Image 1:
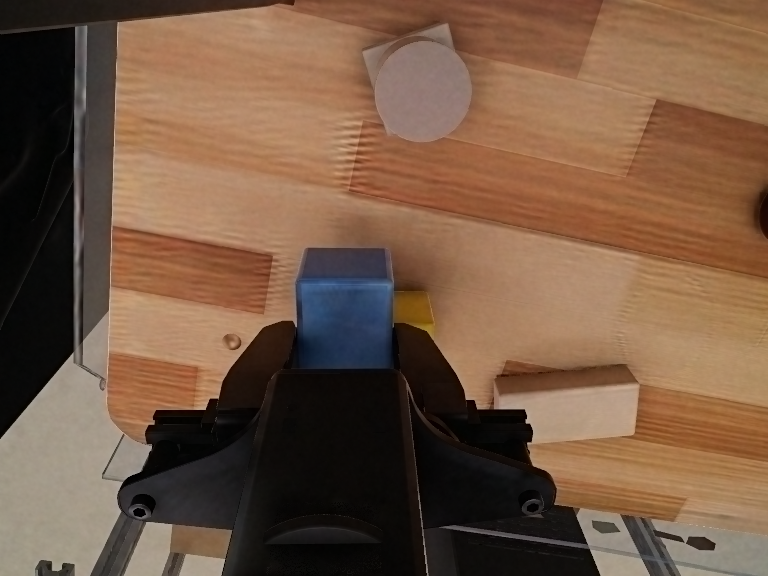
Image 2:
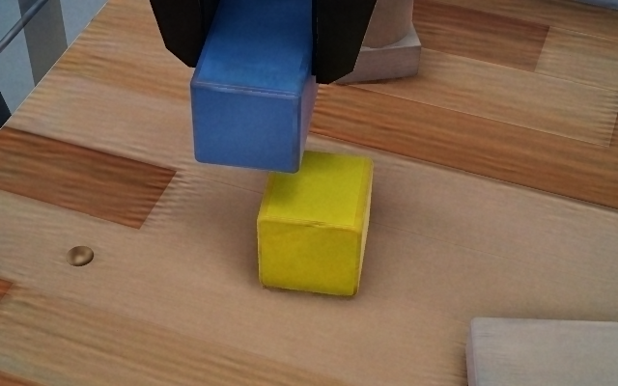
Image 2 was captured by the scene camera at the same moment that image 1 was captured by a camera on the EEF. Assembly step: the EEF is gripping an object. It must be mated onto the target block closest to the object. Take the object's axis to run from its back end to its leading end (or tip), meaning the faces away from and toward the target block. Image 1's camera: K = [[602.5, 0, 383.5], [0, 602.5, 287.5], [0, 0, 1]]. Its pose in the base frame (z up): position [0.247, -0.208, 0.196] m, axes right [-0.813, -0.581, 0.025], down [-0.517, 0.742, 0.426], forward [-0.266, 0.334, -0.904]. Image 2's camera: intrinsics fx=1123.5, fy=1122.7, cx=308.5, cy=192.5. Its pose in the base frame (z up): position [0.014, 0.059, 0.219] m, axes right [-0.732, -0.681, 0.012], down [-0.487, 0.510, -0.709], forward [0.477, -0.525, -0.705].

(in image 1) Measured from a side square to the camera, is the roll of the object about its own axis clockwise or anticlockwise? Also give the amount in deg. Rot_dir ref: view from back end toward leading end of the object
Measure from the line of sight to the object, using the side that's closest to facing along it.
Anticlockwise, 3 degrees

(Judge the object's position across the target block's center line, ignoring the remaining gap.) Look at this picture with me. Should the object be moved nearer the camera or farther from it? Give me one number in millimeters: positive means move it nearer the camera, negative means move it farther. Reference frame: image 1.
-21 mm

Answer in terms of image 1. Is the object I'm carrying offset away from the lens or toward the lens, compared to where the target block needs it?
It's offset toward the lens.
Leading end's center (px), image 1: [347, 325]
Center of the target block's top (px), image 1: [395, 357]
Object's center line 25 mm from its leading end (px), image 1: [345, 363]
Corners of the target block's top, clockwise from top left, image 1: [358, 322], [435, 323], [430, 390], [357, 389]
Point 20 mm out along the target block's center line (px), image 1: [397, 386]
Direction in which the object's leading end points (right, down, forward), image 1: [-0.03, -0.42, 0.91]
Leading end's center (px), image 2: [265, 100]
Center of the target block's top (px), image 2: [316, 185]
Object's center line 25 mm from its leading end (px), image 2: [265, 30]
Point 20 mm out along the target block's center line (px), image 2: [318, 133]
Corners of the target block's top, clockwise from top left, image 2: [275, 144], [373, 155], [361, 230], [256, 218]
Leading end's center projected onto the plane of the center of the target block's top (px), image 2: [266, 131]
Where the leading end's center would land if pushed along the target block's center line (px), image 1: [348, 310]
